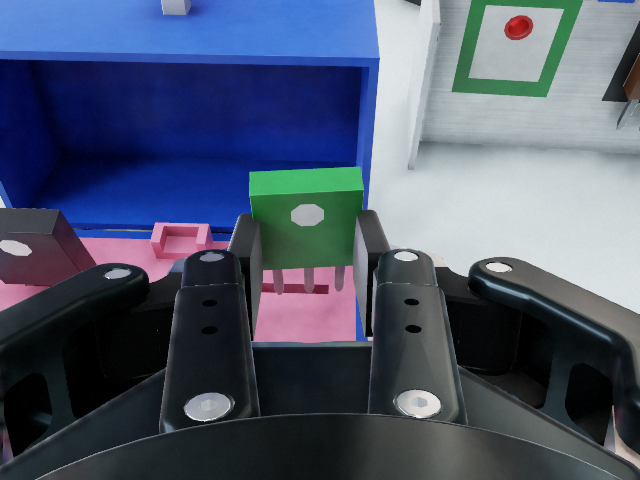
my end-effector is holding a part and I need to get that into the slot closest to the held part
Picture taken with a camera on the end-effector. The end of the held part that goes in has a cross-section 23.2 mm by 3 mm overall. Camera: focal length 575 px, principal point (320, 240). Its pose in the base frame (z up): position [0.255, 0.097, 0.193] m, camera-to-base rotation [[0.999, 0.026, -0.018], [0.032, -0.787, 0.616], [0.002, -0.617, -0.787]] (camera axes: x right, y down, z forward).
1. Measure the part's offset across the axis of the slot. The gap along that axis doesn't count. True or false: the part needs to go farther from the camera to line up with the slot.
True
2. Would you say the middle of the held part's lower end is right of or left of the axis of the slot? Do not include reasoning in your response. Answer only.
right
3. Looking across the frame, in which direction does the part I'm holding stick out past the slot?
To the right.
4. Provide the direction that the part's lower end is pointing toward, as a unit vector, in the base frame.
[0.00, 0.00, -1.00]
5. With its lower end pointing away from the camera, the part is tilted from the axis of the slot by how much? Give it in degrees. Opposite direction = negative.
-0.3
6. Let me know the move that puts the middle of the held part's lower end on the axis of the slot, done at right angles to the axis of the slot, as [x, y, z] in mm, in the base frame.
[-5.9, 6.5, 0.0]
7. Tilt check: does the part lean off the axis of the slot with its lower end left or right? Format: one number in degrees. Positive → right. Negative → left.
0.2
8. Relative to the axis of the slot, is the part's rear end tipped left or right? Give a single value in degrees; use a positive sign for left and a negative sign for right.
0.2
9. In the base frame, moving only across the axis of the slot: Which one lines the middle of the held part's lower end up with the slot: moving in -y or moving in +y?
+y
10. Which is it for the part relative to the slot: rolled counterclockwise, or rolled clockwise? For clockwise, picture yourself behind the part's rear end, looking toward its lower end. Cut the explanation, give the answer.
counterclockwise
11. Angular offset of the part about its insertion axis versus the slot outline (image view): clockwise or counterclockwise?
counterclockwise
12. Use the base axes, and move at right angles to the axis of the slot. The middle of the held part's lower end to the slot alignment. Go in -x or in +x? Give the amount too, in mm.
-x, 5.9 mm
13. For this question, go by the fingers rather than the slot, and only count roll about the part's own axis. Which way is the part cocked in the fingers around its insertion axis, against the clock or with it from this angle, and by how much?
Against the clock, 2.5°
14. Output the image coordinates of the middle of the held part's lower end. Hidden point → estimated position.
(309, 292)
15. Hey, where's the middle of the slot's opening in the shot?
(294, 288)
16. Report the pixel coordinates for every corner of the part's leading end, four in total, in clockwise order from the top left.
(277, 291), (340, 287), (341, 292), (277, 296)
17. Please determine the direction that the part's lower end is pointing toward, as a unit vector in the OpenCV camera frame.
[0.00, 0.62, 0.78]
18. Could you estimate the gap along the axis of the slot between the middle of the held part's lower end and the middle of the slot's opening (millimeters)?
8.0 mm
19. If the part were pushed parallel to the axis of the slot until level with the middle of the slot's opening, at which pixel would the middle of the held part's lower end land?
(309, 304)
